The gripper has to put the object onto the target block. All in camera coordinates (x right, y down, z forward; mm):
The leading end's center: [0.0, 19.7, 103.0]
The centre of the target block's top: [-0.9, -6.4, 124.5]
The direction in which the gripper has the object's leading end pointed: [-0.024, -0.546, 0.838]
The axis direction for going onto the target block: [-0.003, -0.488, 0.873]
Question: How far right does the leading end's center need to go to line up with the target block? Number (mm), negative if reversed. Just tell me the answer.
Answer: -1

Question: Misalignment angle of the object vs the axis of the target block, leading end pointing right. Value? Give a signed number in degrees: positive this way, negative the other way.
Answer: -1

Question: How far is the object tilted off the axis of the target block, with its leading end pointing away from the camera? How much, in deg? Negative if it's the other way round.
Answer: -4

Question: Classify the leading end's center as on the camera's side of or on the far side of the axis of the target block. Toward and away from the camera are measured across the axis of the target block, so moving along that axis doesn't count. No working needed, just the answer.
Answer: Far side
